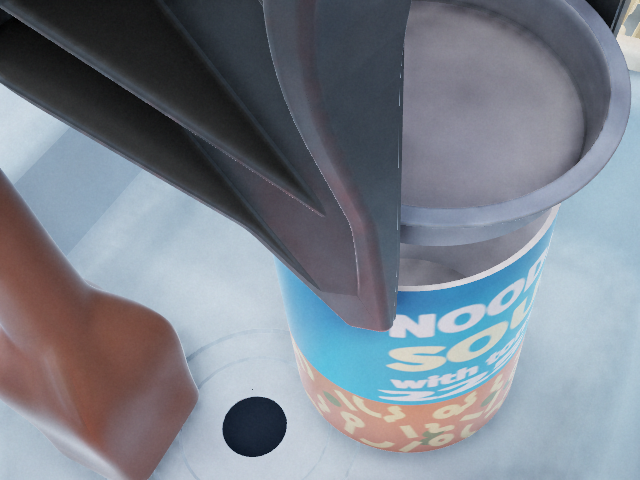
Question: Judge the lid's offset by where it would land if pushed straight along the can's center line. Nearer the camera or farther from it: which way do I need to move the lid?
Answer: Farther from it.

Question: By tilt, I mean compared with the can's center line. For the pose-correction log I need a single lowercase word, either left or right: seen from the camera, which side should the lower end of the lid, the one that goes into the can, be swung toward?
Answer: right

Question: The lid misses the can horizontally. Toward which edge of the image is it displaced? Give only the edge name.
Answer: right

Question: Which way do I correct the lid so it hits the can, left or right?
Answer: left

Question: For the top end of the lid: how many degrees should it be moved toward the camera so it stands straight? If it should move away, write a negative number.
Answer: -4°
